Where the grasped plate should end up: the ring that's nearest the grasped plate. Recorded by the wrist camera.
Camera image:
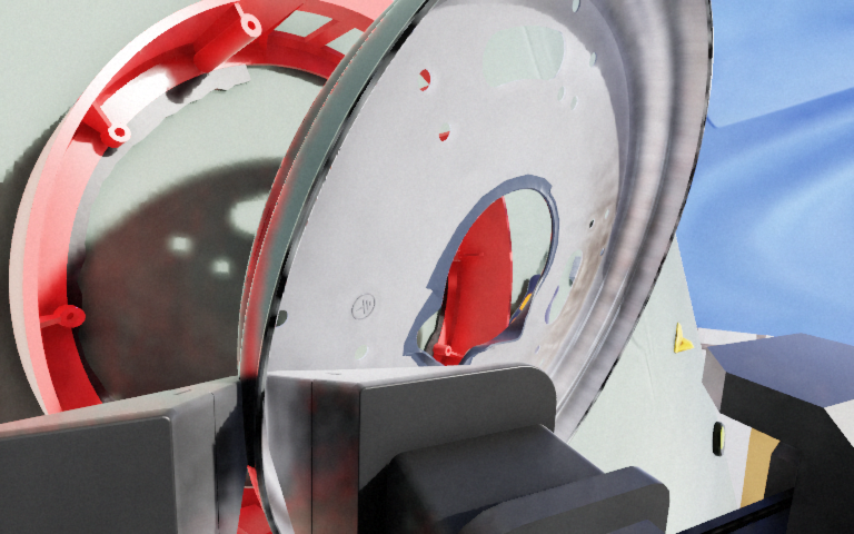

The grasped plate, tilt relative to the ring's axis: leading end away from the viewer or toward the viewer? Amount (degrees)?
0 deg

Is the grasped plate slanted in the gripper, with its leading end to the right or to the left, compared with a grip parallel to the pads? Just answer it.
left

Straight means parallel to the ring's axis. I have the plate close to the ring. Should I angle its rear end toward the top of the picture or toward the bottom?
Top

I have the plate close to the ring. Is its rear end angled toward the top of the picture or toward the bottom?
Bottom

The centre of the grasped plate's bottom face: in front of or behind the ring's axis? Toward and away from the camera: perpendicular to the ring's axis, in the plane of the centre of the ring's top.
behind

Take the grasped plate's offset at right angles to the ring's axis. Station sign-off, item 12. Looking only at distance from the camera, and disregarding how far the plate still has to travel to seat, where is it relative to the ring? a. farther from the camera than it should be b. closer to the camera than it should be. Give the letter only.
a
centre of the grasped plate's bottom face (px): (477, 269)
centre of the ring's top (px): (380, 262)
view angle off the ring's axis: 42 deg
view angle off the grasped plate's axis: 57 deg
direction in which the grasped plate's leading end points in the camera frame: [-0.69, -0.36, 0.63]
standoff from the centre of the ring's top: 39.1 mm
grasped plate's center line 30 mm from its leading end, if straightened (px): (546, 270)
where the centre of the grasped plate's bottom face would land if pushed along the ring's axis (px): (408, 268)
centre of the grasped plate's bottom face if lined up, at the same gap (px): (450, 262)
